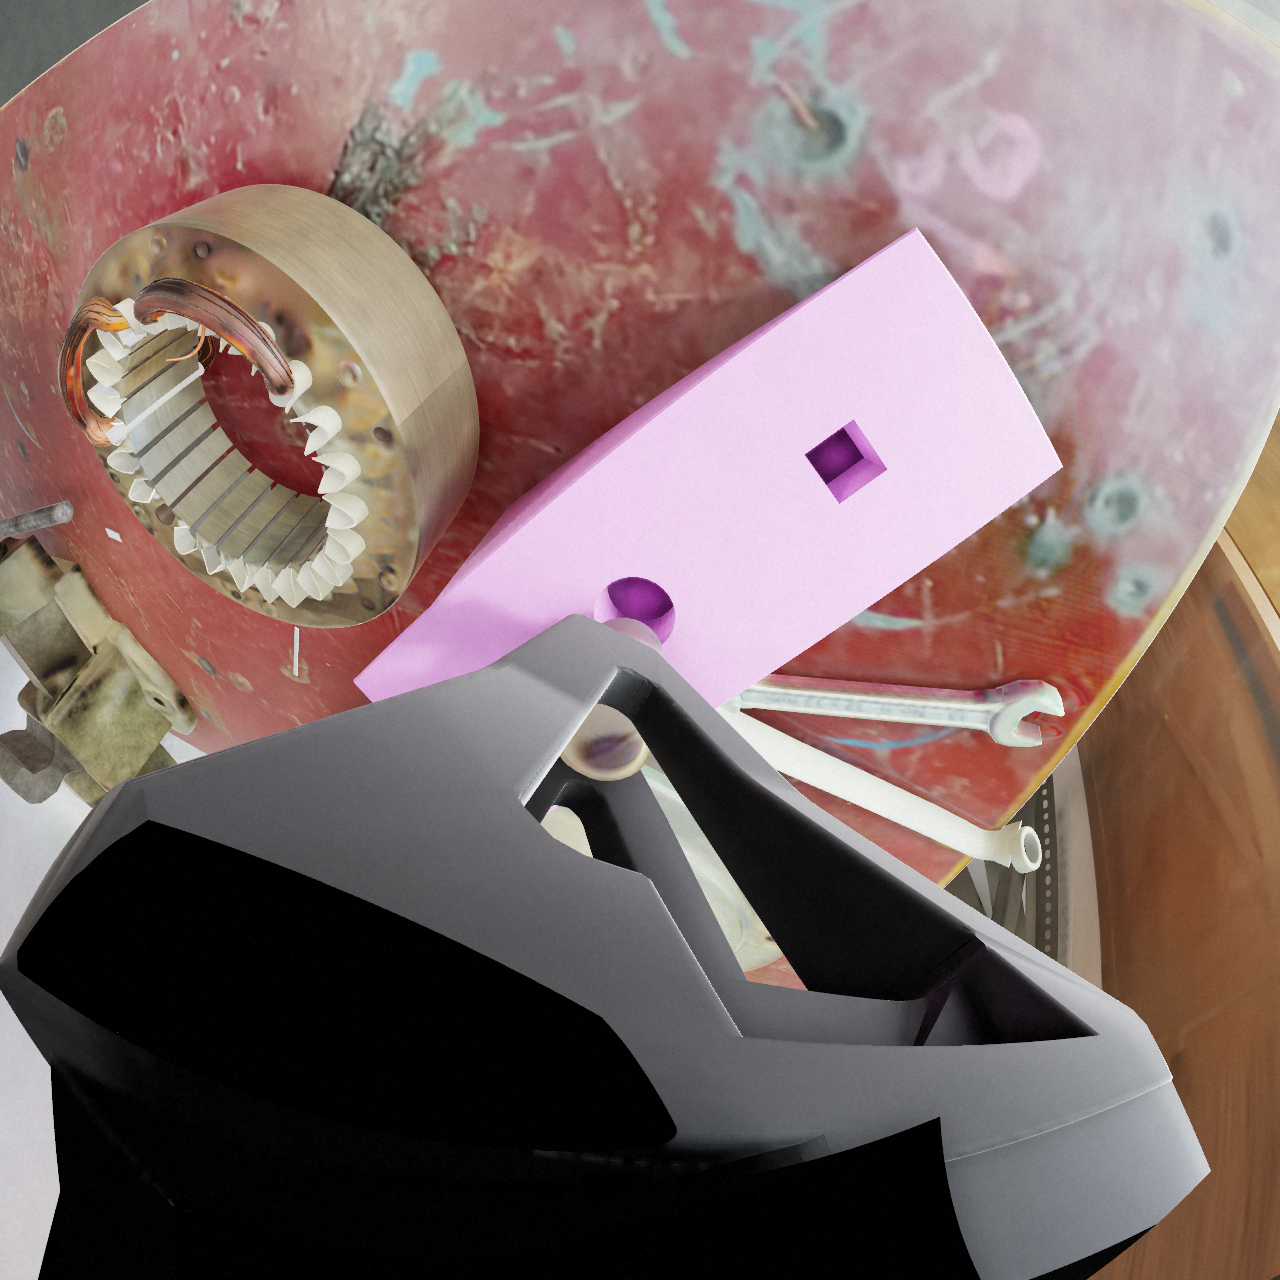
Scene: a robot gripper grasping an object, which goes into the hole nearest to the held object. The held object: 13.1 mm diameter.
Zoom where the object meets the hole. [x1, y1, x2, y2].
[490, 530, 760, 800]
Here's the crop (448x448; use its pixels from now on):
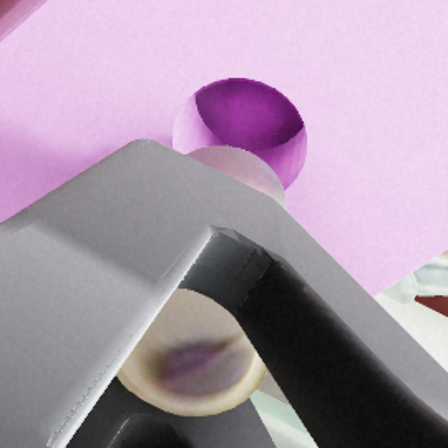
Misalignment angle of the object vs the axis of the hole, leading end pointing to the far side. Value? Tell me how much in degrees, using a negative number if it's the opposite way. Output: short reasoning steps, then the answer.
Leading end at (222, 204)
20 mm back along its center line: (197, 304)
If it were straight, that would be at (193, 302)
The difference has a component of 1.1 px to the far side
At about 10.14 px/mm, that's 1.1 / 10.14 = 0.1 mm
Its back end leans asin(0.1 / 20) = 0° that way
=> 0
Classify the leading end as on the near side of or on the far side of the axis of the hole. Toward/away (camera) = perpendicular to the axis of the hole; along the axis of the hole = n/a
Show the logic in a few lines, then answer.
Leading end at (222, 204), hole at (239, 142)
Gap along the axis ≈ 7.5 mm
Pushed straight in, it lands at (230, 176)
Its miss has a component of 34.6 px to the far side
Scale that way ≈ 8.61 px/mm
Offset = 34.6 / 8.61 = 4.0 mm
=> far side
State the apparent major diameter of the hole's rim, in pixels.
136
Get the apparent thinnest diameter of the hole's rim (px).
125
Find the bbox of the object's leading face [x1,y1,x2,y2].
[158, 144, 286, 261]
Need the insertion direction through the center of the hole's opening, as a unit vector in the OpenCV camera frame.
[0.10, -0.39, 0.91]
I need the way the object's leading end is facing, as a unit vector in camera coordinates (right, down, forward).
[0.08, -0.40, 0.91]
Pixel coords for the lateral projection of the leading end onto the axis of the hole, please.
(231, 169)
